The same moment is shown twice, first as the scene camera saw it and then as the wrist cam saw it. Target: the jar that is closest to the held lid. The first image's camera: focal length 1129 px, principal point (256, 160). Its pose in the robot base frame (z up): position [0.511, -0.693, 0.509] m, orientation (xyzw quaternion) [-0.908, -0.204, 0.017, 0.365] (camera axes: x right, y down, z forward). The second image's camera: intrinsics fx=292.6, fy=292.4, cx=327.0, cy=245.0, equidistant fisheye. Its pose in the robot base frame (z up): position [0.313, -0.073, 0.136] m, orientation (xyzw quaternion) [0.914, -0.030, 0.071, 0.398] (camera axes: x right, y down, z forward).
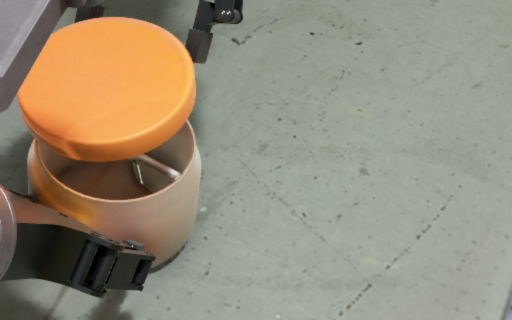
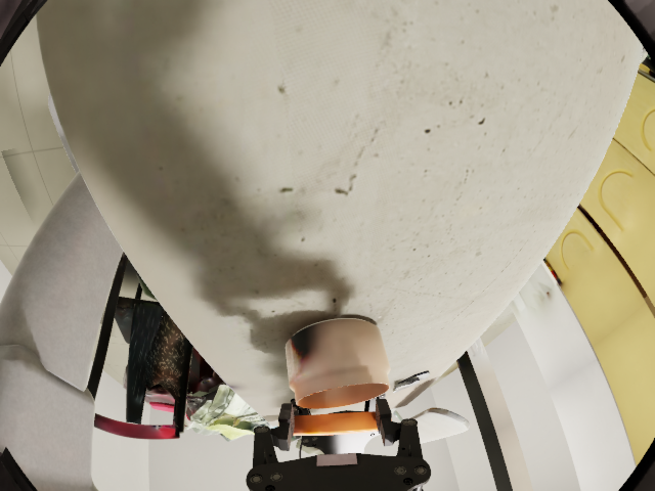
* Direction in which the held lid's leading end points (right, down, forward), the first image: [0.01, 0.64, 0.77]
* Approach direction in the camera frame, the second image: [-0.15, -0.72, 0.67]
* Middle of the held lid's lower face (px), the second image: (334, 417)
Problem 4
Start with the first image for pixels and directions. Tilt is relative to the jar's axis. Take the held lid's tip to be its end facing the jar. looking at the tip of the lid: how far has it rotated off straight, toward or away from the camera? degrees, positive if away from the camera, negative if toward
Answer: +2°
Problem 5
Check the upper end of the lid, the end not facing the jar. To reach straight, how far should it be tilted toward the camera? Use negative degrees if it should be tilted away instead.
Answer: -2°
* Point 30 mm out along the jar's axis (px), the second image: (349, 430)
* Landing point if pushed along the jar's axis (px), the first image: (107, 119)
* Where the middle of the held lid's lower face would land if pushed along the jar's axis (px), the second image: (331, 396)
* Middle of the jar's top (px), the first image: (116, 141)
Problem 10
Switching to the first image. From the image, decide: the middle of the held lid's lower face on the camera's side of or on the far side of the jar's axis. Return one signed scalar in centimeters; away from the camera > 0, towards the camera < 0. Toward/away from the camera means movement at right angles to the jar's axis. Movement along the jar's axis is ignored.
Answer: 1.53
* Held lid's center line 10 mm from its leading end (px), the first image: (105, 80)
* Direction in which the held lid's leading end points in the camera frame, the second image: [-0.05, -0.79, 0.61]
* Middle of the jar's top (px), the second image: (343, 397)
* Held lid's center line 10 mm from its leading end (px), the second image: (335, 429)
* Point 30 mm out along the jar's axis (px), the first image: (117, 100)
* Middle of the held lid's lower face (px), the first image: (108, 94)
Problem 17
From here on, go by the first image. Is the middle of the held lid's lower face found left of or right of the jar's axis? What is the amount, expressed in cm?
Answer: Left, 0.49 cm
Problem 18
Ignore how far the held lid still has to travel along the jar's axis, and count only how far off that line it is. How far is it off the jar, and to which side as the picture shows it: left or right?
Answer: 4.9 mm to the left
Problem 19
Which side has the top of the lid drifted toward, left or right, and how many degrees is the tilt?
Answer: Left, 8°
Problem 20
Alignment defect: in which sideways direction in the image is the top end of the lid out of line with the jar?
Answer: Left
